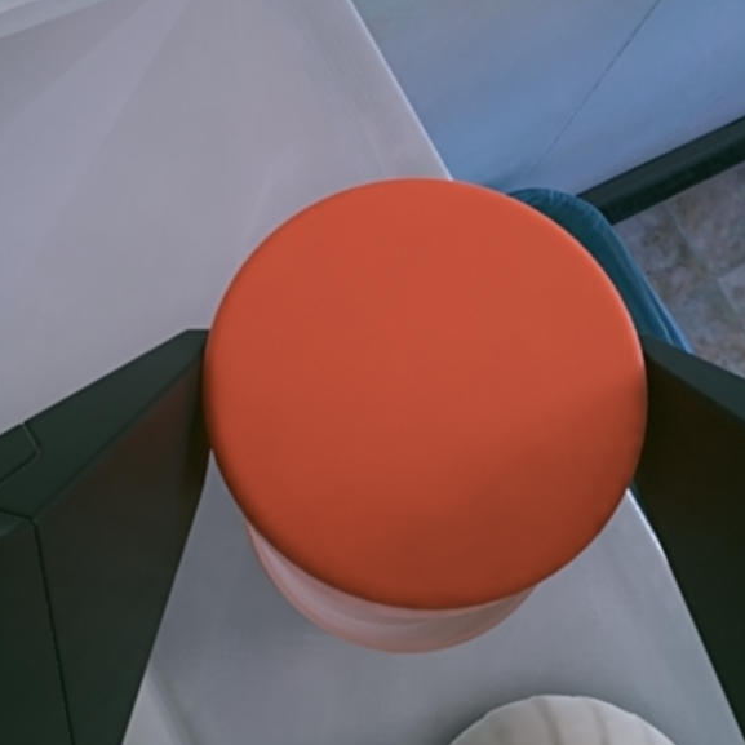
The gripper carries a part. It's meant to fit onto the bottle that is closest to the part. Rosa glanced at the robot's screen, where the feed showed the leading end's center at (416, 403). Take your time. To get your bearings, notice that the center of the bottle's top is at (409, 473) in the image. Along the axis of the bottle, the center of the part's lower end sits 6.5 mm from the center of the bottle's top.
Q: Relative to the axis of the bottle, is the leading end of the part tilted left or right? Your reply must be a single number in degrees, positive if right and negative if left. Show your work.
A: Leading end at (416, 403)
10 mm back along its center line: (422, 383)
If it were straight, that would be at (427, 396)
The difference has a component of 5.0 px left
At about 7.52 px/mm, that's 5.0 / 7.52 = 0.7 mm
Its rear end leans asin(0.7 / 10) = 4° that way, so its leading end points right
=> +4
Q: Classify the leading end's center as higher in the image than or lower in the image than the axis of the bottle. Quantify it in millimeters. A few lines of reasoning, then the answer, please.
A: Leading end at (416, 403), bottle at (409, 473)
Gap along the axis ≈ 6.5 mm
Pushed straight on, it lands at (410, 408)
Its miss has a component of 65.5 px up in the image
Scale that way ≈ 6.86 px/mm
Offset = 65.5 / 6.86 = 9.5 mm
=> higher, 9.5 mm
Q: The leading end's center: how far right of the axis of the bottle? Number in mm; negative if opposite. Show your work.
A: Leading end at (416, 403), bottle at (409, 473)
Gap along the axis ≈ 6.5 mm
Pushed straight on, it lands at (410, 408)
Its miss has a component of 1.8 px right
Scale that way ≈ 6.63 px/mm
Offset = 1.8 / 6.63 = 0.3 mm
=> +0.3
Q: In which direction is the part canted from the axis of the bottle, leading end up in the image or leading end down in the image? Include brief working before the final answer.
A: Leading end at (416, 403)
10 mm back along its center line: (422, 383)
If it were straight, that would be at (427, 396)
The difference has a component of 13.3 px up in the image
At about 7.66 px/mm, that's 13.3 / 7.66 = 1.7 mm
Its rear end leans asin(1.7 / 10) = 10° that way, so its leading end points down in the image
=> down
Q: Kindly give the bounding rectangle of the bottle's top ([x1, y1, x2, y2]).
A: [242, 313, 567, 654]
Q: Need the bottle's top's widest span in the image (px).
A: 342 px
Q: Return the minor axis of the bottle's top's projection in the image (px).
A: 322 px
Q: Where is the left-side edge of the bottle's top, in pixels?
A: (241, 473)
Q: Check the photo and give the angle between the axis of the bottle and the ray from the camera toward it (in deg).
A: 8°
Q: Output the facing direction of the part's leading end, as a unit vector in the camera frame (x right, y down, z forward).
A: [-0.04, 0.44, 0.90]
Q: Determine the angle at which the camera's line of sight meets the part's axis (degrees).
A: 16°
